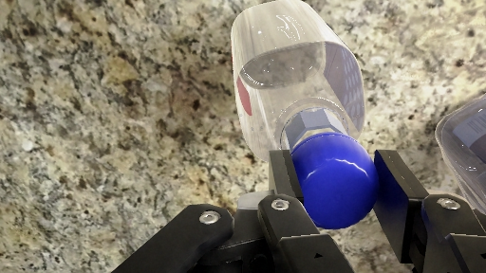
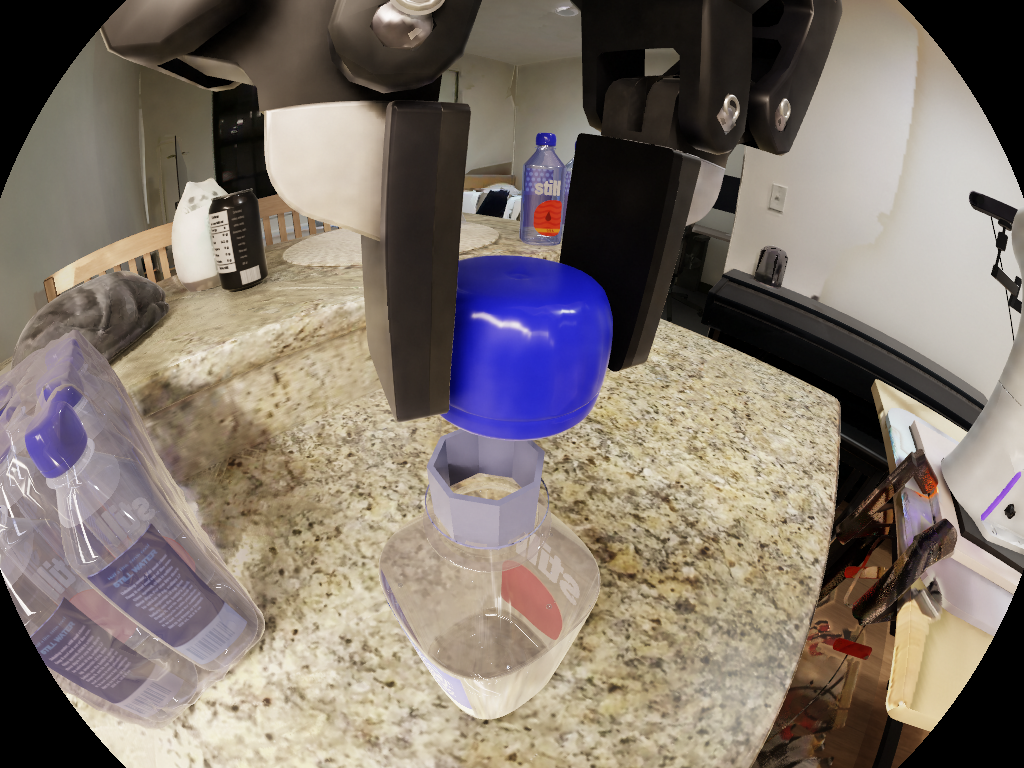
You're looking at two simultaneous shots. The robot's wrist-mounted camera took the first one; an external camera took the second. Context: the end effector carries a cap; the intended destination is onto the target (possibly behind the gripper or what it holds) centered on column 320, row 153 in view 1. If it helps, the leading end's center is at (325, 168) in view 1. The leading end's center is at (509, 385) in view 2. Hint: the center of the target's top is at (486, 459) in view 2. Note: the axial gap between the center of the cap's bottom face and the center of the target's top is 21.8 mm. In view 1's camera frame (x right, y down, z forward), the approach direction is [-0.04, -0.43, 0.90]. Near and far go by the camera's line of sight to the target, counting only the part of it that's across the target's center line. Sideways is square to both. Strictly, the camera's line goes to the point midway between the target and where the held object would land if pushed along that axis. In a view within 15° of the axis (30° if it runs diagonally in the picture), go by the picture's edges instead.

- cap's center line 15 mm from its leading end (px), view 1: (333, 189)
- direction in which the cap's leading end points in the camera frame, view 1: [-0.02, -0.40, 0.92]
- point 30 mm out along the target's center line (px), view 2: (487, 335)
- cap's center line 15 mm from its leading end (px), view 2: (516, 307)
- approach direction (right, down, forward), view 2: [-0.04, 0.84, 0.54]
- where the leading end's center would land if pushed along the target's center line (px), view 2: (505, 470)
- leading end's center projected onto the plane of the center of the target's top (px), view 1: (315, 142)
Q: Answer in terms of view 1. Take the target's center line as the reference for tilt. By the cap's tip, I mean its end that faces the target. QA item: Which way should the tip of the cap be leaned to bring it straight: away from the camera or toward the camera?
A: The tip should be leaned 2.2° toward the camera.
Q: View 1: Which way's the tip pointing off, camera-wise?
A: Away from the camera.
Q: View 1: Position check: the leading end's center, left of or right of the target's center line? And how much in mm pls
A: 0.2 mm left
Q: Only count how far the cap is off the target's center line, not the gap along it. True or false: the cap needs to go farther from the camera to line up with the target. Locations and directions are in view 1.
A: True
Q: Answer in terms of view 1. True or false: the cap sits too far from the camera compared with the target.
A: False
